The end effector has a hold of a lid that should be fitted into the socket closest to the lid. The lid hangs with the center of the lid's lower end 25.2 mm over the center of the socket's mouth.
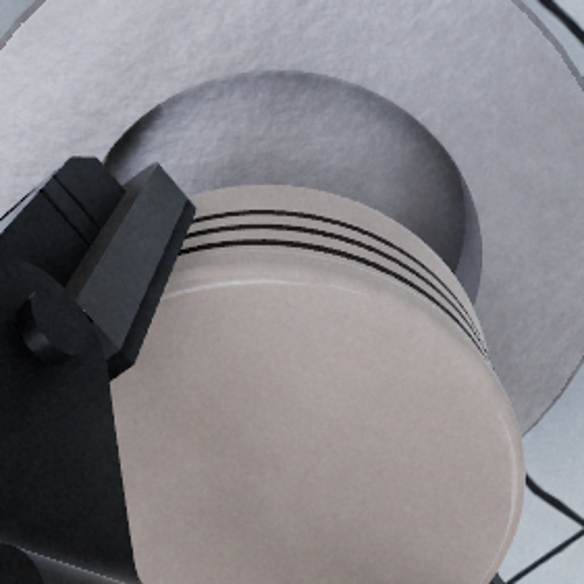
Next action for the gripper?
Swing the lid's rear end 4 deg farther from the camera, pivoting on its leading end. Shift the lid 0.007 m closer to the camera. Then push it straight in.
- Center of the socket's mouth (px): [278, 271]
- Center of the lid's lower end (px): [268, 396]
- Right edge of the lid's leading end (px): [484, 407]
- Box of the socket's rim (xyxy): [76, 70, 482, 434]
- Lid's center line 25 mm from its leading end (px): [260, 508]
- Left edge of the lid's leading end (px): [52, 384]
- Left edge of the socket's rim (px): [76, 263]
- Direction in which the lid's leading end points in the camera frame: [0.07, -0.48, 0.88]
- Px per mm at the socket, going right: 6.1
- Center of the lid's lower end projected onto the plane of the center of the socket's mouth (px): [272, 309]
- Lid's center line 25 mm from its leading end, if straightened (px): [261, 517]
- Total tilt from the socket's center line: 4 deg
